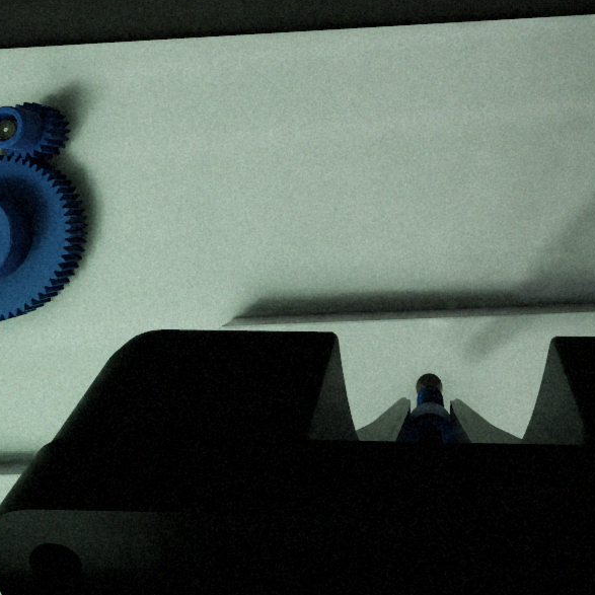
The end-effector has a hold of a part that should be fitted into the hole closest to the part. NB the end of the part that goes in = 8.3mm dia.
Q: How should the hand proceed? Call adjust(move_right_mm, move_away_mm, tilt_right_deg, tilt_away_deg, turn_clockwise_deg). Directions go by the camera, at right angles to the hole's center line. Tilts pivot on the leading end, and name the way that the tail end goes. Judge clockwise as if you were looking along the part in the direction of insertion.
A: adjust(-0.3, 2.1, 0, 0, 0)
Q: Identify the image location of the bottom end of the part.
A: [429, 399]
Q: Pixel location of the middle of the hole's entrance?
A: [429, 387]
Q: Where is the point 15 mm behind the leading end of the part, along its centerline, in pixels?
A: [429, 418]
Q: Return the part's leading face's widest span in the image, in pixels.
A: 29
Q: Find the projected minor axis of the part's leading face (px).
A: 26
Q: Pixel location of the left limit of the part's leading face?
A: [416, 398]
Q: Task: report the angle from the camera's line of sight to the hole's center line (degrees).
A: 18
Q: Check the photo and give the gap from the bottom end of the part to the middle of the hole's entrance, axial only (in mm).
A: 17.6
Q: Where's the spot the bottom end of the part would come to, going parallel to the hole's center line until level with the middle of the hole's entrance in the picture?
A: [430, 380]
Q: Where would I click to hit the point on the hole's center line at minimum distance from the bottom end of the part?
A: [428, 406]
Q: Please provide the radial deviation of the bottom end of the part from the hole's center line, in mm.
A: 2.1
